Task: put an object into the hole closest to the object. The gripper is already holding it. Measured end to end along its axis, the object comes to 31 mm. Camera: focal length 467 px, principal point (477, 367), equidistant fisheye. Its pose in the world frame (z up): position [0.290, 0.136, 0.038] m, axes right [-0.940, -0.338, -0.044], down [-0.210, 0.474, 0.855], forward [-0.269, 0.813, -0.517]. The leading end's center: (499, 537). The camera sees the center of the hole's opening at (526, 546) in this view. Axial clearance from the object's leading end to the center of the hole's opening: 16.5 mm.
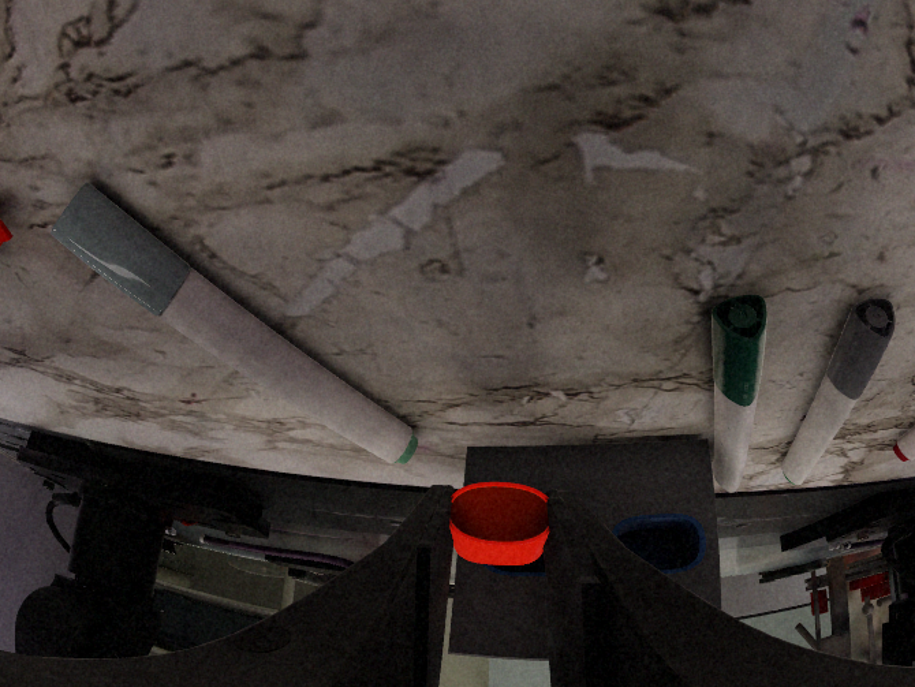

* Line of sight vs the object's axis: 11 degrees
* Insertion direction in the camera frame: [0.21, 0.51, 0.83]
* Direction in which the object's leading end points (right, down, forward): [0.03, 0.52, 0.85]
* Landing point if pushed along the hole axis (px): (507, 546)
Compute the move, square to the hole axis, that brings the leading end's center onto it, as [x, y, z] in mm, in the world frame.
[-5.2, -3.3, 0.1]
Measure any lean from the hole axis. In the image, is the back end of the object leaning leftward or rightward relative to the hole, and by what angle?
Rightward, 10°
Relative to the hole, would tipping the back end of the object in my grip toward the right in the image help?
No
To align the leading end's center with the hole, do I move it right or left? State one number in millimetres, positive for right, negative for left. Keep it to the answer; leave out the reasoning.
6
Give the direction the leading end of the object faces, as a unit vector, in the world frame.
[-0.37, 0.93, 0.01]
